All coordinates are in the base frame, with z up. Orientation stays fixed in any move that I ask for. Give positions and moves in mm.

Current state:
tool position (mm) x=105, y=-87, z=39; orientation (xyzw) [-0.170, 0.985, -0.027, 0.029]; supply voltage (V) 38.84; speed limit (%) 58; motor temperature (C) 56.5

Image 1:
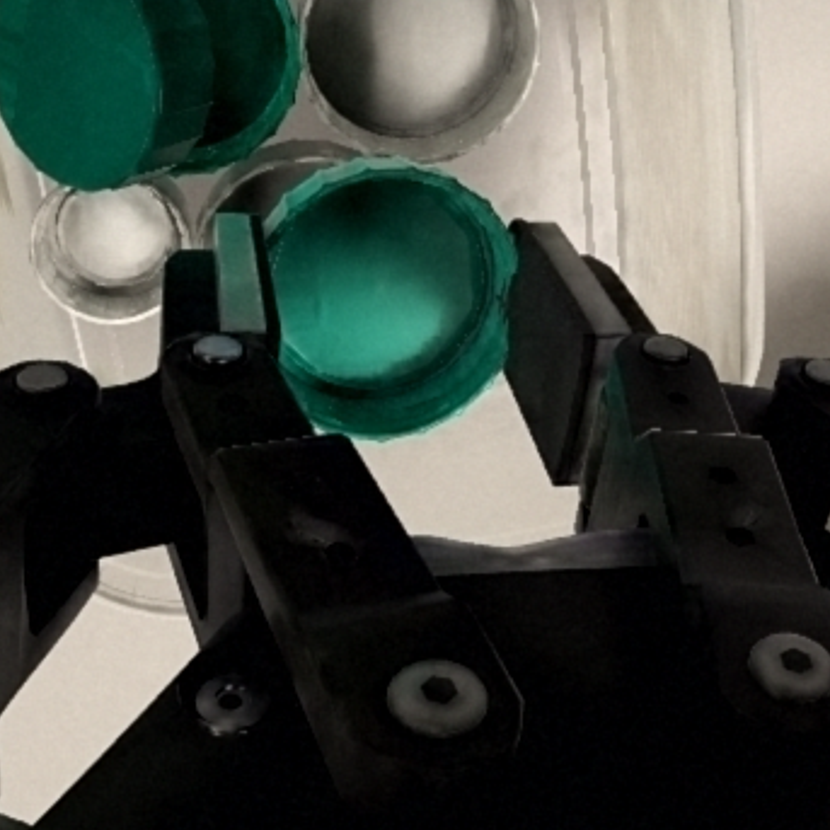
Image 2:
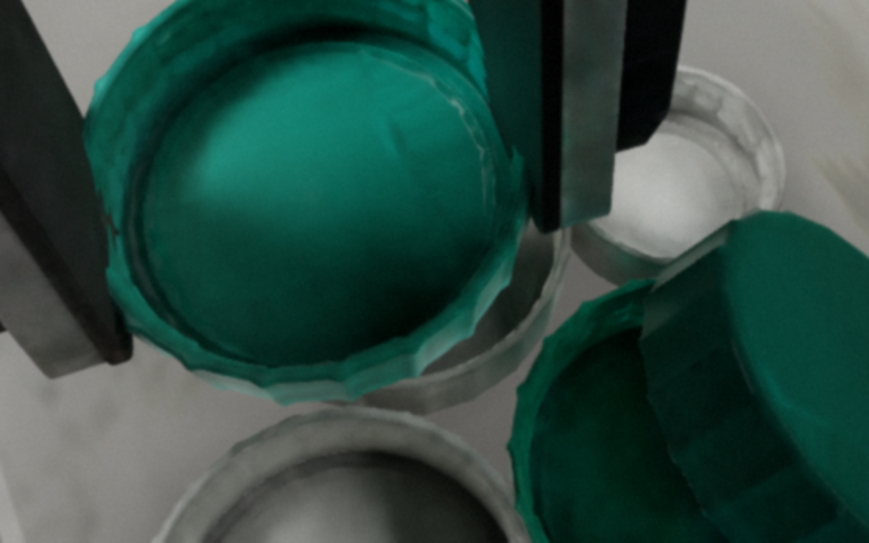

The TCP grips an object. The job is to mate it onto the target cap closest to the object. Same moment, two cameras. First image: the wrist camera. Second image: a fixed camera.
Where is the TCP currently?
x=105, y=-87, z=39
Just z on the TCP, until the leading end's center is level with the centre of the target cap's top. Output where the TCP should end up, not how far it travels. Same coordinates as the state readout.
x=105, y=-87, z=18
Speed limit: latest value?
58%
